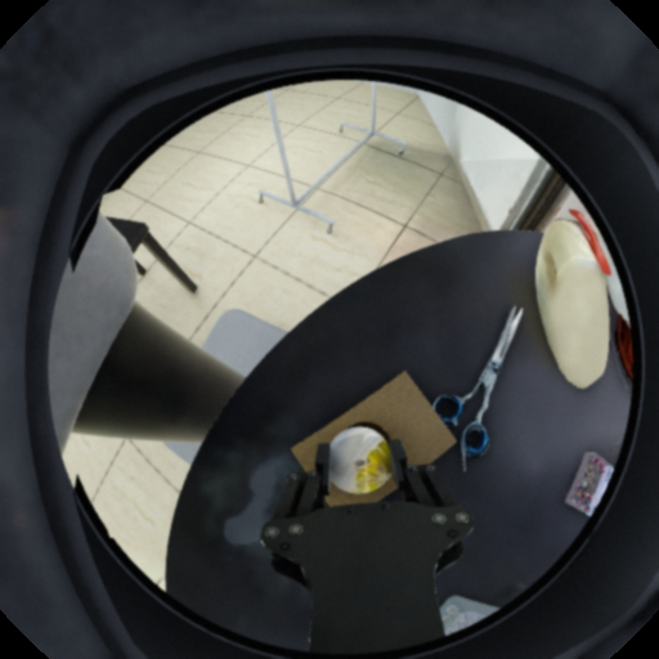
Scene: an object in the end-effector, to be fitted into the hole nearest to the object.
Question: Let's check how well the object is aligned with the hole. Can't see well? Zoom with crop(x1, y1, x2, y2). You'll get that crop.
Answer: crop(300, 400, 430, 530)
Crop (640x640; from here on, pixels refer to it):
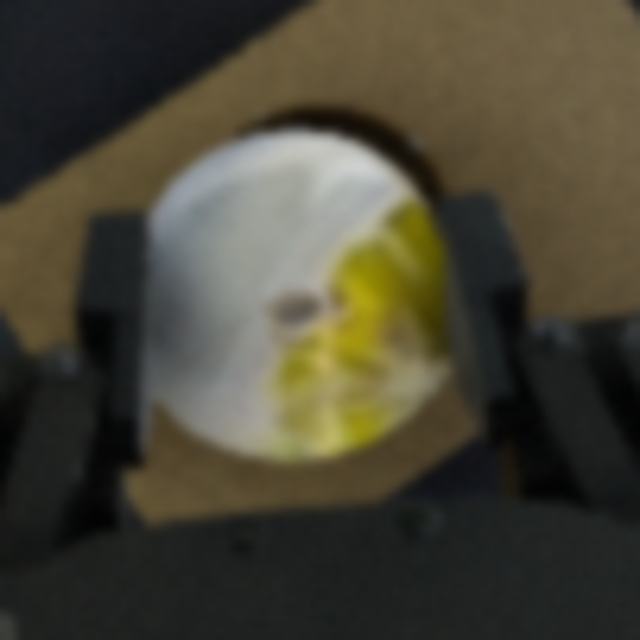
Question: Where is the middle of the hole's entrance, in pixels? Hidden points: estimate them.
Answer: (322, 240)
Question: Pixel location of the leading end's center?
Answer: (289, 273)
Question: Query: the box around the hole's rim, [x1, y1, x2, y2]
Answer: [179, 102, 463, 376]
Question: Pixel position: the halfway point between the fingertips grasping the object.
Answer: (296, 262)
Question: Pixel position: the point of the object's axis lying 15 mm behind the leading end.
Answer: (296, 311)
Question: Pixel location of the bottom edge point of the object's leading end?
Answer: (288, 409)
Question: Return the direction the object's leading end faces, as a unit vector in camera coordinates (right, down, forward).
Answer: [0.04, 0.10, 0.99]
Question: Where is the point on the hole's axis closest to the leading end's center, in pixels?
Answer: (329, 246)
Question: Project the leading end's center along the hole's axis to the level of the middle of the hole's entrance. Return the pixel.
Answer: (286, 265)
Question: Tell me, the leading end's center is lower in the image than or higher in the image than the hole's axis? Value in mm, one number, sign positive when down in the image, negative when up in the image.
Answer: +3.5
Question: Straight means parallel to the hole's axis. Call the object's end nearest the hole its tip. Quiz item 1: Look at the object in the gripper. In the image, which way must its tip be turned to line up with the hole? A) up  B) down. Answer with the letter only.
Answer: B
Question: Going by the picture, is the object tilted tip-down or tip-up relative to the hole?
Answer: tip-up
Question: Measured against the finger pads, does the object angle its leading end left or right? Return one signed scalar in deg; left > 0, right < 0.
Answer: 0
